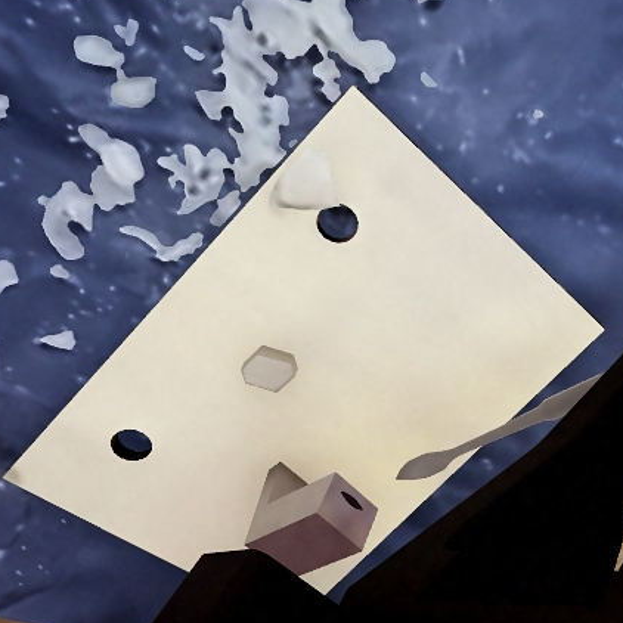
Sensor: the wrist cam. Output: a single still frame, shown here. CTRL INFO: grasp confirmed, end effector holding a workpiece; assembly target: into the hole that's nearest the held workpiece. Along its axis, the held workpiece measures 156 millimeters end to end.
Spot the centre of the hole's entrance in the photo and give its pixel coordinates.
(351,501)
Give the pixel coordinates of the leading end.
(396,479)
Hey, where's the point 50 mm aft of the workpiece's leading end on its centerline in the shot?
(548,409)
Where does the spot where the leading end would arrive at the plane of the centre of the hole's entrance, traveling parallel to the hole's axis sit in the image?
(374,488)
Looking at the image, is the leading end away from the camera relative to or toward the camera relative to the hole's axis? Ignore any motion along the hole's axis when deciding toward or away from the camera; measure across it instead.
Away
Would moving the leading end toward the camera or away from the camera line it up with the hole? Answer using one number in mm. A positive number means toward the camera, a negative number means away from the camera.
9
